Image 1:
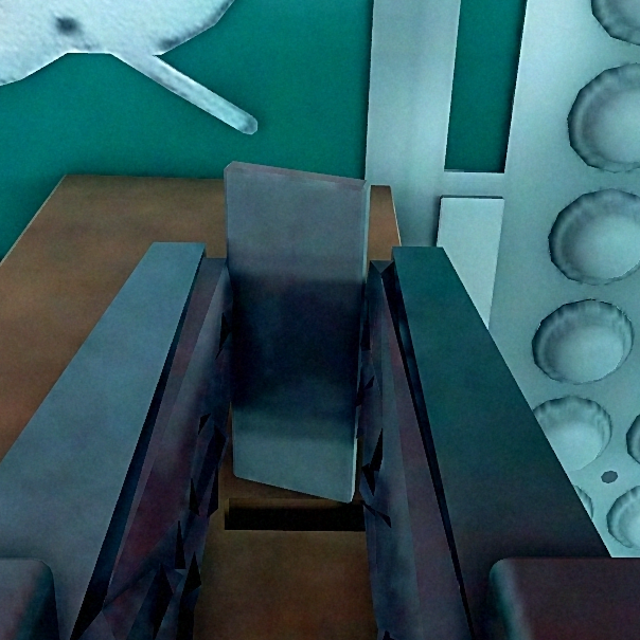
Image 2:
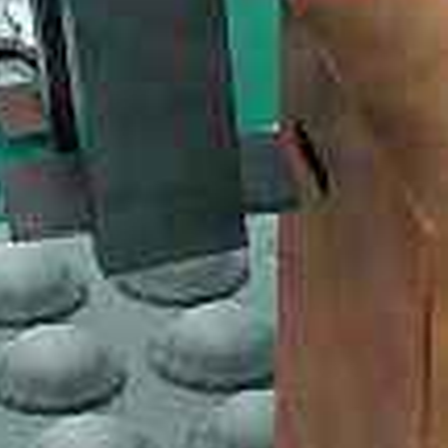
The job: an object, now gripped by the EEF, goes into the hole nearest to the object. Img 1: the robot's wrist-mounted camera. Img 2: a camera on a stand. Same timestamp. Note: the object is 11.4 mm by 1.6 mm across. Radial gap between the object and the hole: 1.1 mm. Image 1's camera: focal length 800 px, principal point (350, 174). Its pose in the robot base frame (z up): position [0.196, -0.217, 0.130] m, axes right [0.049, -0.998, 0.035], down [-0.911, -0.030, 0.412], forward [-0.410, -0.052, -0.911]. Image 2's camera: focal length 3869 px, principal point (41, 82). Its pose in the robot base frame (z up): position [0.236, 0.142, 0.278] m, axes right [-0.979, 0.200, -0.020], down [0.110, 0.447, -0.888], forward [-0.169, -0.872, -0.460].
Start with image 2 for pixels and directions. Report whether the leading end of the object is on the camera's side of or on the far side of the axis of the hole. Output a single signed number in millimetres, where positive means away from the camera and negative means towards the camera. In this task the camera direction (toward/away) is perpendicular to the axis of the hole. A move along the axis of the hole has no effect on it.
0
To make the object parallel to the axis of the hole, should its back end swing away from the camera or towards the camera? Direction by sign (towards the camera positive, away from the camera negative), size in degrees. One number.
-1
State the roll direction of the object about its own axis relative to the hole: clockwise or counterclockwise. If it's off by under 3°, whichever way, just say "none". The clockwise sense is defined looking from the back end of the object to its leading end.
Clockwise
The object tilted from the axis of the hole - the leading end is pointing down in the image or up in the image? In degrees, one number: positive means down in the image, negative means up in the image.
0
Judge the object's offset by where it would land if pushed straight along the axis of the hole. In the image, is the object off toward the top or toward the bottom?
Bottom
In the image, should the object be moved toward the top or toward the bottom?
Top
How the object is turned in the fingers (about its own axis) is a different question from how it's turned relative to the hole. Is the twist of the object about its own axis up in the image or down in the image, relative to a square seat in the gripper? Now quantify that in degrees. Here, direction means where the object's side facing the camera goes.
Down, 17°
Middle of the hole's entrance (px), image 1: (295, 514)
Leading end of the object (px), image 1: (293, 485)
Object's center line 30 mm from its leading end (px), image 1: (296, 196)
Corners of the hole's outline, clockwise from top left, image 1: (225, 497), (366, 499), (368, 531), (220, 529)
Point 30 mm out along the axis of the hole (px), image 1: (303, 231)
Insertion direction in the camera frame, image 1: [-0.05, 0.91, 0.41]
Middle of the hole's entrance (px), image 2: (311, 158)
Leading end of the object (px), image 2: (288, 169)
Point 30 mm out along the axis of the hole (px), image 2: (42, 189)
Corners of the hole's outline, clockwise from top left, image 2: (296, 115), (328, 172), (327, 202), (295, 144)
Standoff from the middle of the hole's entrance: 3 mm
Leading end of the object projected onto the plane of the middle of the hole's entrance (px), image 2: (312, 167)
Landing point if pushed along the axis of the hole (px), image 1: (292, 506)
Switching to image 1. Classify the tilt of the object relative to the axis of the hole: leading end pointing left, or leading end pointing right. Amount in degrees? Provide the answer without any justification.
Right, 1°
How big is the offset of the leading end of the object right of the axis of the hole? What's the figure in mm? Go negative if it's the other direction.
0
